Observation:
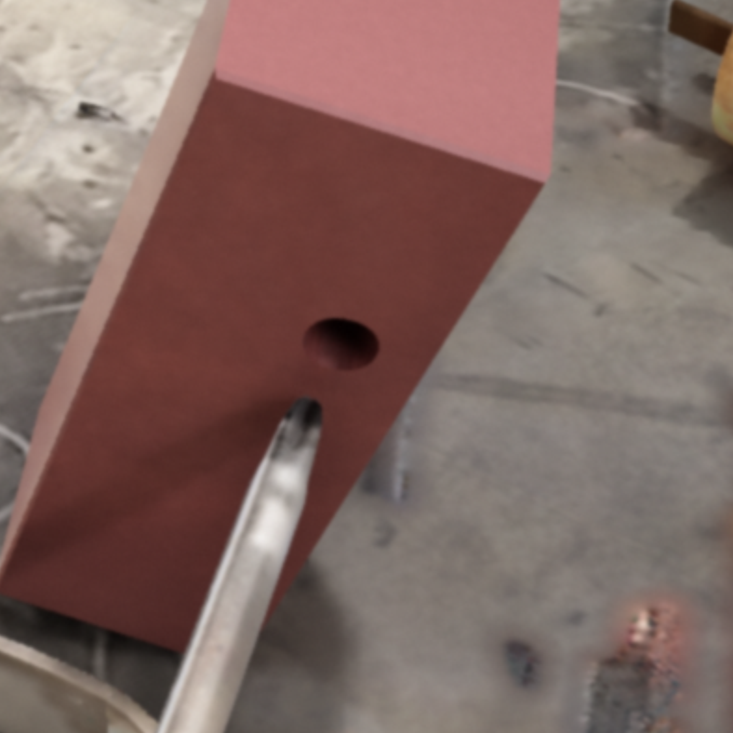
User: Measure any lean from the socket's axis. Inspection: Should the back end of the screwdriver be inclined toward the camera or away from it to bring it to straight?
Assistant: The back end should be inclined 4° away from the camera.

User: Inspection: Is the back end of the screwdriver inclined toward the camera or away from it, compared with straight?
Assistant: The back end is inclined 4° toward the camera.

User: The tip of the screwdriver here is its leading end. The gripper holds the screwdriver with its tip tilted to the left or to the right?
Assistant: The tip is tilted to the right.

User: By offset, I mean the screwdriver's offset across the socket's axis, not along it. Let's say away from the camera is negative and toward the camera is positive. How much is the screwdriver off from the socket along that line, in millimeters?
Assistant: -7 mm

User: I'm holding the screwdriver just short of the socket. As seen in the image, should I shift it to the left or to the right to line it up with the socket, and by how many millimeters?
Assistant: To the right, 2 mm

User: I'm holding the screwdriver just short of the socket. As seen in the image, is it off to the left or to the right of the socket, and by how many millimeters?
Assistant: To the left, 2 mm
